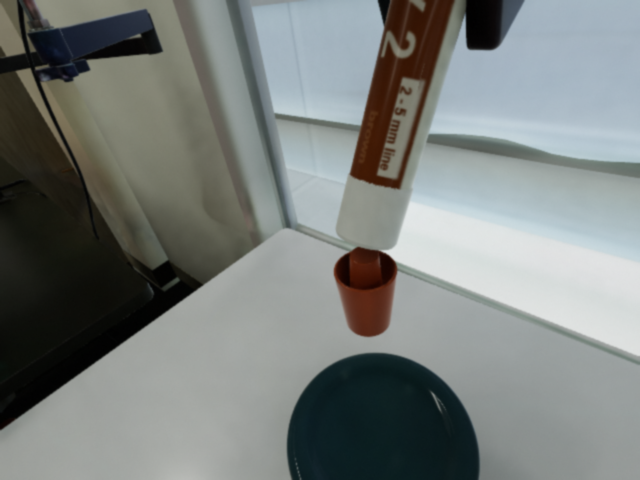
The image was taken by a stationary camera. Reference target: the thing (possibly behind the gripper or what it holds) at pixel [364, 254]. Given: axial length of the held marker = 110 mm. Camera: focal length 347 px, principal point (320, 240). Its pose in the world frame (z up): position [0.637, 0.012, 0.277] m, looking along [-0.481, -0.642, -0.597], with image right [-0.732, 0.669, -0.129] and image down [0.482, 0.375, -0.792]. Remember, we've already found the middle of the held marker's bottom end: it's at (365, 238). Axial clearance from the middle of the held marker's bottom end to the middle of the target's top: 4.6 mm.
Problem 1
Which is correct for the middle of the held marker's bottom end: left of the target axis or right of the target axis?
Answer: right

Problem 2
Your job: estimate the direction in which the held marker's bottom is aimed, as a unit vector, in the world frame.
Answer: [0.42, -0.01, -0.91]

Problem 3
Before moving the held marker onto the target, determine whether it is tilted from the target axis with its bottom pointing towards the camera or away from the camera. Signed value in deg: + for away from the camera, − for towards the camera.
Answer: -18

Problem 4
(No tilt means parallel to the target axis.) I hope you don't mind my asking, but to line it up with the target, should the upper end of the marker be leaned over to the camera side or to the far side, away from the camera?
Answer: Camera side

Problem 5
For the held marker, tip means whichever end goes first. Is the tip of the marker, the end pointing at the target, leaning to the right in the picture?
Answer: No

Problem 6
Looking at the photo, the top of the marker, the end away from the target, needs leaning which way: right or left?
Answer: left

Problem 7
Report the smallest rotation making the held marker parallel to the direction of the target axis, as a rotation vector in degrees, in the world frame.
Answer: [0, 25, 0]

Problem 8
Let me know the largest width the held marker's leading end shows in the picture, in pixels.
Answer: 63

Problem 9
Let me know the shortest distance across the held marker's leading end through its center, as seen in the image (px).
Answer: 20

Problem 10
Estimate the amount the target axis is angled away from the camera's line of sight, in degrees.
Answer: 50

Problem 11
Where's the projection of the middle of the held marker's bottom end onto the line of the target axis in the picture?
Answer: (363, 241)

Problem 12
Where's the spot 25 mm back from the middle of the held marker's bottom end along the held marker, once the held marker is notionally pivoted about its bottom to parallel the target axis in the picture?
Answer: (359, 155)

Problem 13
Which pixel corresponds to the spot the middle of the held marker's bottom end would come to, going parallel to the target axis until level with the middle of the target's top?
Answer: (366, 251)
